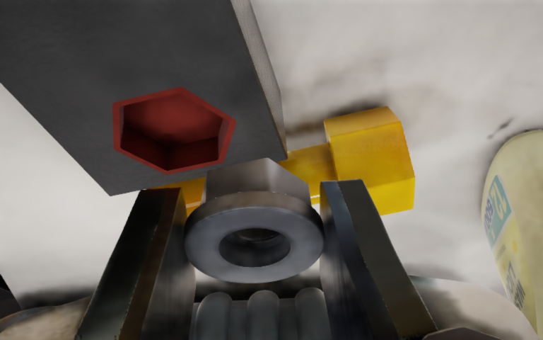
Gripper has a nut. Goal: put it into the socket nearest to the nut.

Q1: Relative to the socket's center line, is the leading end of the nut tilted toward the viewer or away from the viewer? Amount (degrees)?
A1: away, 5 degrees

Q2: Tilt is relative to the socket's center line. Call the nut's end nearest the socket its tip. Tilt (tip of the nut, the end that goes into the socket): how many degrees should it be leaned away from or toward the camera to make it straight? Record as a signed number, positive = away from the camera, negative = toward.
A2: -5°

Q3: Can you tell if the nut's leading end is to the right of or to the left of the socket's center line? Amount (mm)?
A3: right, 15.6 mm

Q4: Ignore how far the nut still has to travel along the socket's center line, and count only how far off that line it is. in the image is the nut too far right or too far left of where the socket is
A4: too far right

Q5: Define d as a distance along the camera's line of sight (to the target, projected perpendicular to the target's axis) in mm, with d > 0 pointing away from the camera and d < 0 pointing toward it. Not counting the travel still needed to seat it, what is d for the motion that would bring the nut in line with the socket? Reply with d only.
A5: 4.3

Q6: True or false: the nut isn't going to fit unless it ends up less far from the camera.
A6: False

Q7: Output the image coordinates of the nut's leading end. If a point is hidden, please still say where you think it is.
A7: (252, 194)

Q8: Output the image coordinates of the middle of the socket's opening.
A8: (172, 135)

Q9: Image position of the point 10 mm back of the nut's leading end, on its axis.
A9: (254, 240)

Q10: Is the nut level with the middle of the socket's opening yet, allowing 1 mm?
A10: no

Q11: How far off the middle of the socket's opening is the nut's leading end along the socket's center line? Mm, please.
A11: 17.8 mm

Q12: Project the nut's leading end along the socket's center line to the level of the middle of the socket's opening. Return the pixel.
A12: (248, 122)
